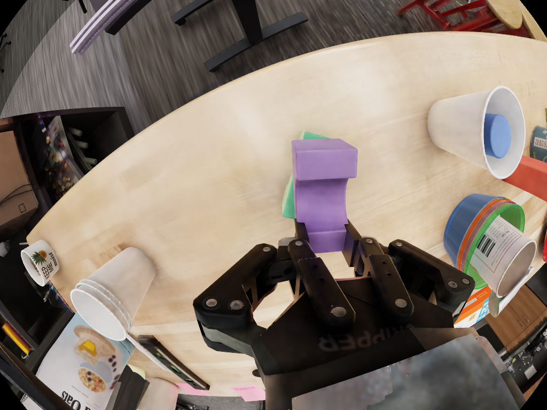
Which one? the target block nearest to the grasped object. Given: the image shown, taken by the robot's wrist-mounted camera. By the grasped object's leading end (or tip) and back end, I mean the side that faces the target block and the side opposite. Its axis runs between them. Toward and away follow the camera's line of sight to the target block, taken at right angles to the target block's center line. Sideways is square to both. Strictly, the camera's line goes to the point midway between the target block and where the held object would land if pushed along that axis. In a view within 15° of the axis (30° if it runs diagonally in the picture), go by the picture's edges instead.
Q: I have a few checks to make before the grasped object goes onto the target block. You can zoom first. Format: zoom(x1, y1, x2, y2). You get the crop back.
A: zoom(210, 140, 370, 300)
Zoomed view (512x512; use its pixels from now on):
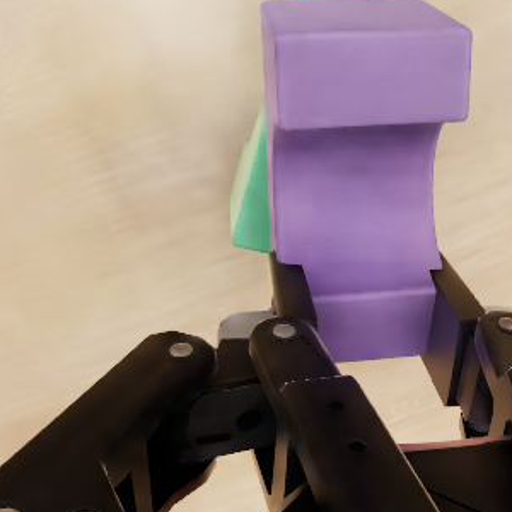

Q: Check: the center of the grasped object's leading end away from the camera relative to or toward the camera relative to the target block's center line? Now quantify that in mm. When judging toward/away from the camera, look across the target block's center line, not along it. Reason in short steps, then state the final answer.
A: Leading end at (341, 145), target block at (335, 132)
Gap along the axis ≈ 4.9 mm
Pushed straight on, it lands at (338, 140)
Its miss has a component of 7.8 px away from the camera
Scale that way ≈ 3.73 px/mm
Offset = 7.8 / 3.73 = 2.1 mm
Answer: 2.1 mm away

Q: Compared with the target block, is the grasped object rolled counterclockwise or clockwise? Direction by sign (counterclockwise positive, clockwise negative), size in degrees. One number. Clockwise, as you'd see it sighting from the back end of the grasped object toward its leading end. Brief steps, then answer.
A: Across its leading end, its midline runs from (266, 150) to (413, 142)
Matched to the target block, that would run from (269, 128) to (409, 162)
So it's rolled about 17° counterclockwise
Answer: +17

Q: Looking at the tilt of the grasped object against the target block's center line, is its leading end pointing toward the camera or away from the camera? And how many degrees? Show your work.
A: If it were straight, the grasped object would be seen about 19° from end-on
It's seen about 23° from end-on
Its back end leans 23 - 19 = 4° away from the camera, so its leading end points toward the camera
Answer: 4 deg toward

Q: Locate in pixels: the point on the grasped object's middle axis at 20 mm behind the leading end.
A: (356, 178)
